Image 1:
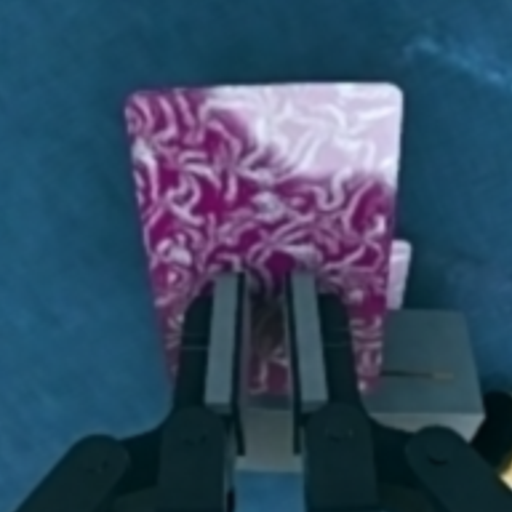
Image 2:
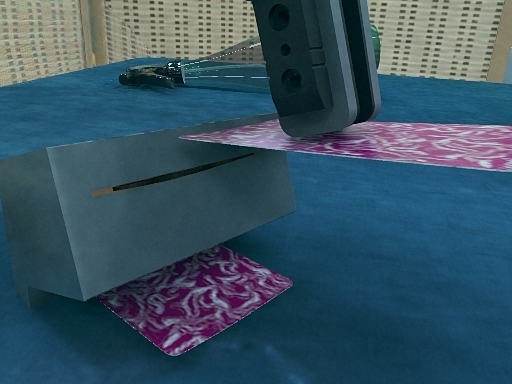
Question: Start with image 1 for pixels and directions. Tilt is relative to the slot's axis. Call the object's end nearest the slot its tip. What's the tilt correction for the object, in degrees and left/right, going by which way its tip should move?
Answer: 7° left

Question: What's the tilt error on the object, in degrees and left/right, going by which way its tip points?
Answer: 7° right

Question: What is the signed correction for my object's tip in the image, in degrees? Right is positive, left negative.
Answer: -7°

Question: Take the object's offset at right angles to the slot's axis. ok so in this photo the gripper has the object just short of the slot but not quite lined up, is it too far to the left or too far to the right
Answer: too far to the left

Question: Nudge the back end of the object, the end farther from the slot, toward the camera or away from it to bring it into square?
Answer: Toward the camera

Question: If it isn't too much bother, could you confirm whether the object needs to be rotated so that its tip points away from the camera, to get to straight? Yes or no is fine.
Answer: Yes

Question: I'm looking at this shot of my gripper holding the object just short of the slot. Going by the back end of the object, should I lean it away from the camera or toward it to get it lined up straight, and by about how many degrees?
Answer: Toward the camera, 10°

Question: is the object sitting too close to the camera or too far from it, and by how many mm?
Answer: too close to the camera, 14 mm

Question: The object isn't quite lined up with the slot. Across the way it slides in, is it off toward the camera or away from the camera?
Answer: toward

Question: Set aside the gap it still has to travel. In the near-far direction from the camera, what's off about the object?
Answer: It's too near the camera.
